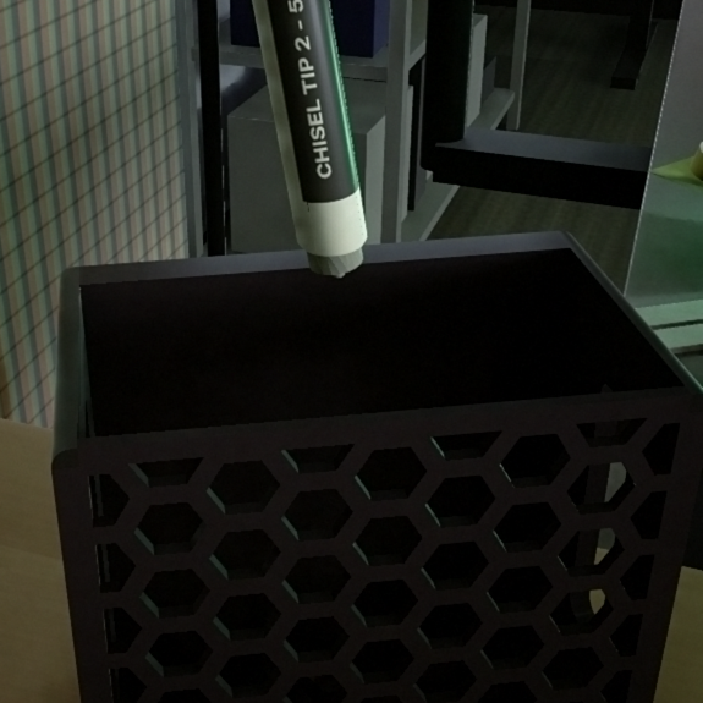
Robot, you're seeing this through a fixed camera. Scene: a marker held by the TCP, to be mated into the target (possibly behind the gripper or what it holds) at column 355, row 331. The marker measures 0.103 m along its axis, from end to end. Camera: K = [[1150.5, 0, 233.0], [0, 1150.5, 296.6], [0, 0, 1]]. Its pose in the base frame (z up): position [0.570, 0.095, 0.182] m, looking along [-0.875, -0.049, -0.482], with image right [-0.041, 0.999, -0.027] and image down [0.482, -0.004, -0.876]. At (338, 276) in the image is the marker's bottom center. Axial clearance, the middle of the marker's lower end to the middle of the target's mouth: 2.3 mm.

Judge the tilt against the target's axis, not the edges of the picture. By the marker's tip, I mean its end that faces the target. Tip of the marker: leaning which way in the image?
Right
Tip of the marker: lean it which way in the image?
Left
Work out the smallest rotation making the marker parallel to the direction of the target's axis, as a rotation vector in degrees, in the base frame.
[-9, -1, 0]
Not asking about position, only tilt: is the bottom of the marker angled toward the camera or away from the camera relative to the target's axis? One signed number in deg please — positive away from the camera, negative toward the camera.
1.3
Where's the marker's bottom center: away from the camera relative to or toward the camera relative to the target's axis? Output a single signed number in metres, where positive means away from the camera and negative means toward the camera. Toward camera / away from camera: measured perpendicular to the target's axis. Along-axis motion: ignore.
0.022
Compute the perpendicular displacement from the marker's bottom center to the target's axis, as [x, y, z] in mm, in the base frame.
[22.0, 3.0, 0.0]
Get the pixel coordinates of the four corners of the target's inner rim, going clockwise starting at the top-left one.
(78, 284), (570, 247), (686, 386), (76, 439)
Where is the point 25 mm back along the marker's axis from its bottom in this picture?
(323, 183)
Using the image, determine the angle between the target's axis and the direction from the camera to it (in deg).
59.5 degrees
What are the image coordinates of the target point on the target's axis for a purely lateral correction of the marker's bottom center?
(355, 322)
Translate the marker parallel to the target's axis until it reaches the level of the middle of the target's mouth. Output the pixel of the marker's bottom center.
(338, 285)
